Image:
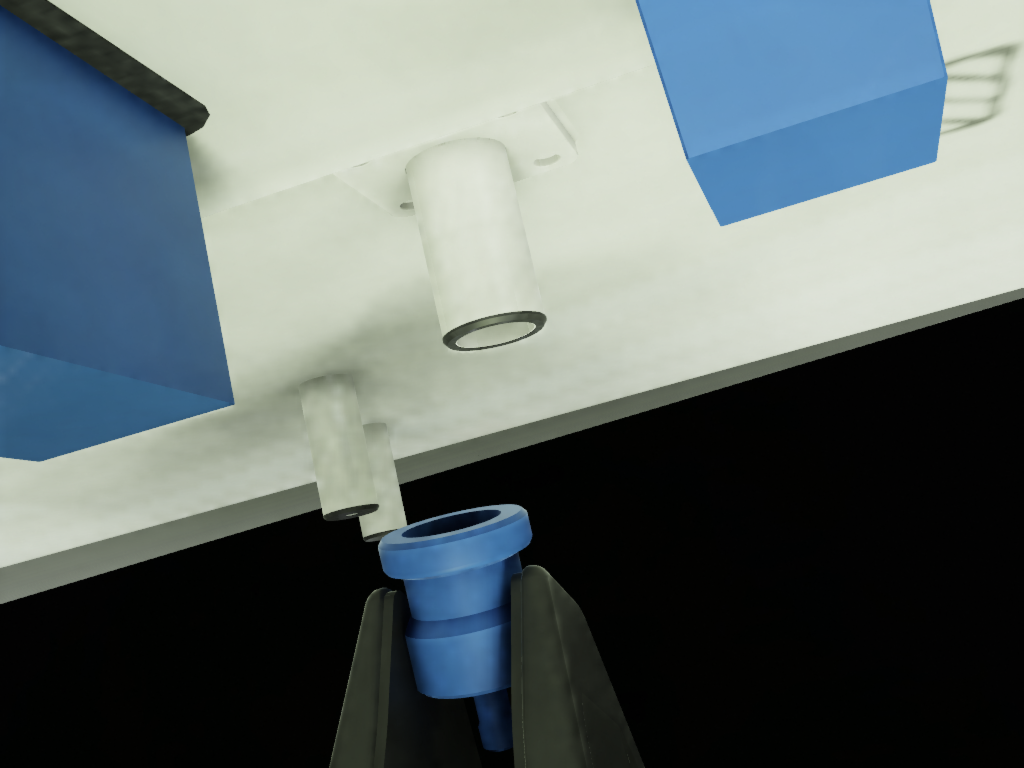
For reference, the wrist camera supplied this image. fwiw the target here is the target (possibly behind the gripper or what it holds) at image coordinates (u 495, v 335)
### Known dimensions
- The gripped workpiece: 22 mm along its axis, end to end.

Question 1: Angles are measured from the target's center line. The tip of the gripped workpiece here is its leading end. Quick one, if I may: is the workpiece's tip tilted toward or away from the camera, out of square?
Toward

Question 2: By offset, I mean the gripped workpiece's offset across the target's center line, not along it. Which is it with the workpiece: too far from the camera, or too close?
Too far from the camera, 23.6 mm.

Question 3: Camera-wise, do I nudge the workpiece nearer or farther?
nearer

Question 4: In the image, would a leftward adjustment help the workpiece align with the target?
No

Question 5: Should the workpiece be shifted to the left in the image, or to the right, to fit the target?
It should be shifted to the right.

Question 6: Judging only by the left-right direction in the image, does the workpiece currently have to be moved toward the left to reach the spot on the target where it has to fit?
No
